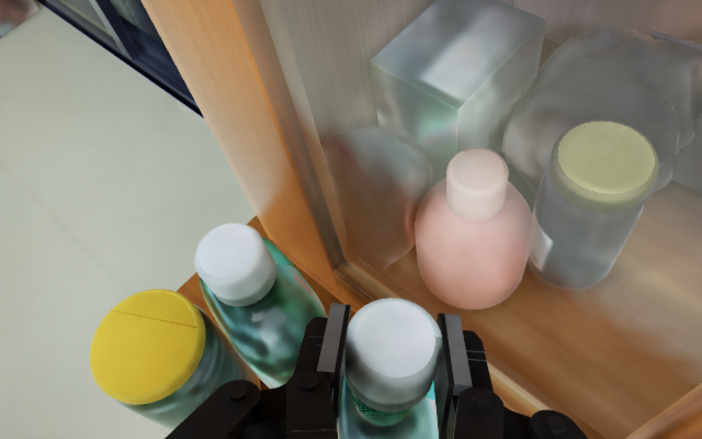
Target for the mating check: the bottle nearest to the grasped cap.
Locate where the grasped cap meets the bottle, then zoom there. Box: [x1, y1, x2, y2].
[300, 269, 470, 439]
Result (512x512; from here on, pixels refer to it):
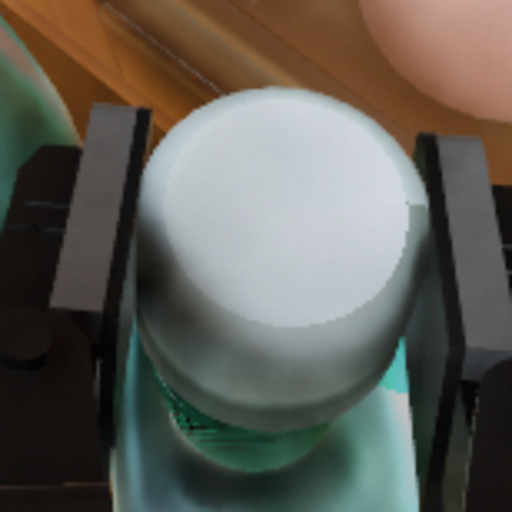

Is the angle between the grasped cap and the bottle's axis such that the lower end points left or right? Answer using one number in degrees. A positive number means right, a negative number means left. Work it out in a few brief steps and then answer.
Lower end at (268,295)
20 mm back along its center line: (282,224)
If it were straight, that would be at (252,238)
The difference has a component of 33.3 px right
At about 9.62 px/mm, that's 33.3 / 9.62 = 3.5 mm
Its top leans asin(3.5 / 20) = 10° that way, so its lower end points left
Answer: -10

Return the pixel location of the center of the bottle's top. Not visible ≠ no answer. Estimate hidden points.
(236,336)

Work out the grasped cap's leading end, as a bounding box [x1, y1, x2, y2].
[133, 171, 405, 430]

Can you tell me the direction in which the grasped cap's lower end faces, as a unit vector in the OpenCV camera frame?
[-0.02, 0.58, 0.81]

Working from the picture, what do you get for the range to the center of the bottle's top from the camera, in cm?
21.7 cm

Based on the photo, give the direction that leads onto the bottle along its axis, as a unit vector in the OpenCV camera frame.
[0.14, 0.51, 0.85]

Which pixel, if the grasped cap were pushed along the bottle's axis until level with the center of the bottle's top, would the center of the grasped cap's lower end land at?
(278,330)

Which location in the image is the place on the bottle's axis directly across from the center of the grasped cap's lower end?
(224,301)
